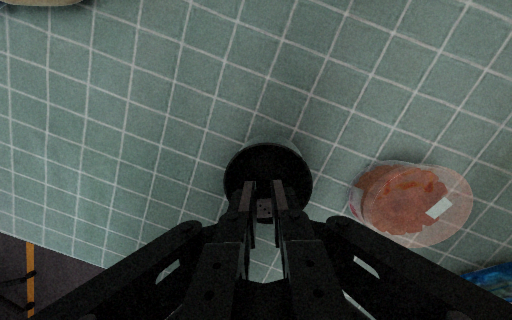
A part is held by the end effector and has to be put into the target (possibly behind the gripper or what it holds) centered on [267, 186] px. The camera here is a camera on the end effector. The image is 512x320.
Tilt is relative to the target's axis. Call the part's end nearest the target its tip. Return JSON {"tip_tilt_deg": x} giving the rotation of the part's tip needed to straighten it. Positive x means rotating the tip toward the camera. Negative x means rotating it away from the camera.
{"tip_tilt_deg": 24}
